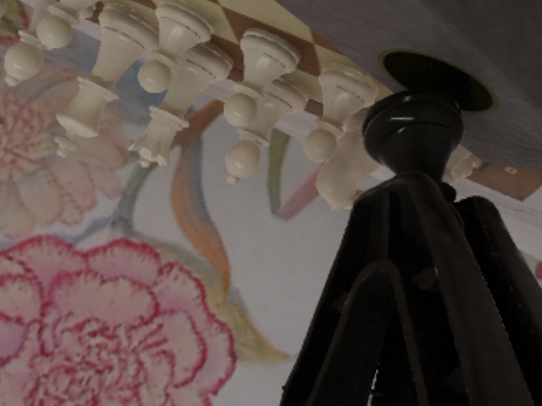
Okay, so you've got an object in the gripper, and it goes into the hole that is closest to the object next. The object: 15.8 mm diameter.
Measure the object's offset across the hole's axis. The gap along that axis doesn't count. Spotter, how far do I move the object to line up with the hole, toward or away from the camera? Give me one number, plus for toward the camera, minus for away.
+7 mm
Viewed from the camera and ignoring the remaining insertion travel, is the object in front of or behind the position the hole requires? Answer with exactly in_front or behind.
behind
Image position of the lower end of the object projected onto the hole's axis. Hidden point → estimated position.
(424, 111)
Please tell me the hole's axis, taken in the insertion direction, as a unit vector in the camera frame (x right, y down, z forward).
[0.40, -0.89, 0.22]
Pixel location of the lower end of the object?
(410, 119)
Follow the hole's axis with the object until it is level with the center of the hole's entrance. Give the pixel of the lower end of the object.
(422, 92)
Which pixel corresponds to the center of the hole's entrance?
(437, 83)
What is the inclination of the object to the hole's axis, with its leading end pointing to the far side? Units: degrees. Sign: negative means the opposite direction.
25
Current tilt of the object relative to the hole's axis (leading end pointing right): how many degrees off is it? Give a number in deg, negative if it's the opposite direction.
-29
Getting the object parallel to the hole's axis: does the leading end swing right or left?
Right
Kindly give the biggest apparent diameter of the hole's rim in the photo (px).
118
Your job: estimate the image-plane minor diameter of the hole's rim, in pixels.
40
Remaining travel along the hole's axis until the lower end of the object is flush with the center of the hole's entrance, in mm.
5 mm
